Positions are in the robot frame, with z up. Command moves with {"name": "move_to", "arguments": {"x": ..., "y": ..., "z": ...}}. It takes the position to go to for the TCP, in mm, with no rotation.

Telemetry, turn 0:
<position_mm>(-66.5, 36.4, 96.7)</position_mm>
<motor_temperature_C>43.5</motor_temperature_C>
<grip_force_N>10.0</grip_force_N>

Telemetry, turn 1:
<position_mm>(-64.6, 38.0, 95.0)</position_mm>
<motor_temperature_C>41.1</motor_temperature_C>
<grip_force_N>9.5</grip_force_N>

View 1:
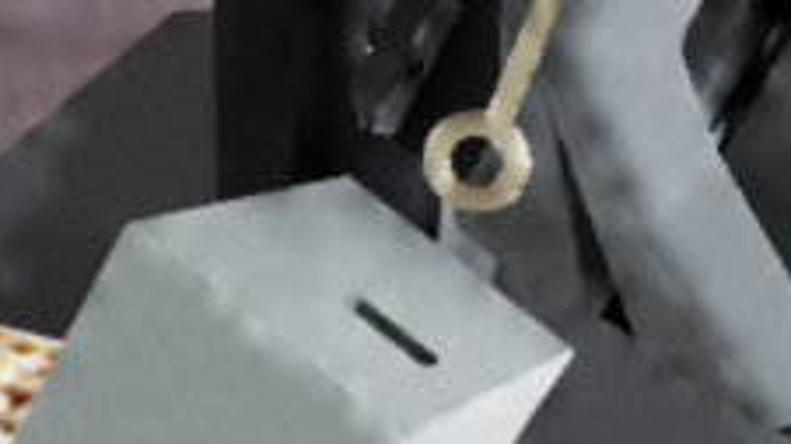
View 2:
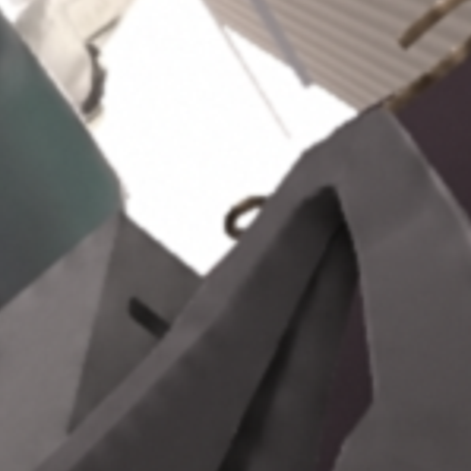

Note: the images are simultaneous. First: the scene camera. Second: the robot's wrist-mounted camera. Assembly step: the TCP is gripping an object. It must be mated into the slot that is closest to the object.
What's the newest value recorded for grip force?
9.5 N

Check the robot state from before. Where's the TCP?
(-64.6, 38.0, 95.0)
